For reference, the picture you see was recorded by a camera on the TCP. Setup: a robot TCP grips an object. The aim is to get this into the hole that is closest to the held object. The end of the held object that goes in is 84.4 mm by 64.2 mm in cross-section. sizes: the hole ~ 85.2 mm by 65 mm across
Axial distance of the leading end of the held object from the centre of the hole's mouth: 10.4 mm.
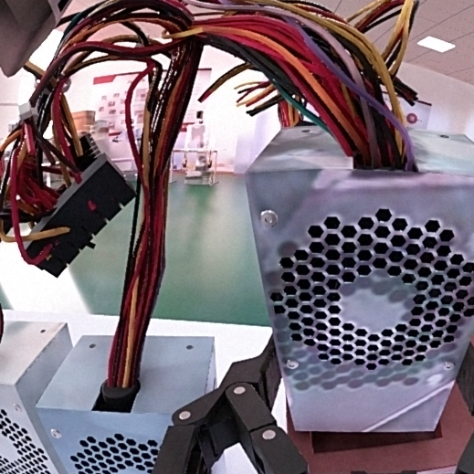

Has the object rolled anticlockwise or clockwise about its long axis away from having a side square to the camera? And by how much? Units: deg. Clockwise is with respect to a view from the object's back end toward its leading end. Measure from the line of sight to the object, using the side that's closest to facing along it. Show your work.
Across its leading end, its midline runs from (299, 387) to (427, 388)
Square to the camera, that would run from (300, 383) to (428, 392)
So it's rolled about 4° anticlockwise
So: anticlockwise, 4°
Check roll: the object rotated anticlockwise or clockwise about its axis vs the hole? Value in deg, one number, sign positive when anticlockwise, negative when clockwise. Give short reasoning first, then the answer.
Across its leading end, its midline runs from (299, 387) to (427, 388)
Matched to the hole, that would run from (299, 393) to (426, 381)
So it's rolled about 7° clockwise
So: -7
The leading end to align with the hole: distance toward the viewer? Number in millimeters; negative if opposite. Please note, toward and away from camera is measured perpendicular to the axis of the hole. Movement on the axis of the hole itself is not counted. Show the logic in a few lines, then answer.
Leading end at (364, 388), hole at (372, 399)
Gap along the axis ≈ 10.4 mm
Pushed straight in, it lands at (363, 394)
Its miss has a component of 3.8 px away from the viewer
Scale that way ≈ 1.37 px/mm
Offset = 3.8 / 1.37 = 2.8 mm
So: 2.8
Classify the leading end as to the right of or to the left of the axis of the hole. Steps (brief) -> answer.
Leading end at (364, 388), hole at (372, 399)
Gap along the axis ≈ 10.4 mm
Pushed straight in, it lands at (363, 394)
Its miss has a component of 9.3 px to the left
Scale that way ≈ 1.5 px/mm
Offset = 9.3 / 1.5 = 6.2 mm
So: left
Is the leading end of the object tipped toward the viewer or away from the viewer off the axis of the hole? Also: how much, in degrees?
toward, 10°
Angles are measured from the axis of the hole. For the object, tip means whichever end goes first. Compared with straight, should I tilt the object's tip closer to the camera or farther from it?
Farther from the camera.
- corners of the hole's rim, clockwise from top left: (305, 363), (423, 352), (443, 437), (311, 453)
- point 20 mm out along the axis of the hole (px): (374, 387)
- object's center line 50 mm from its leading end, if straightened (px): (369, 347)
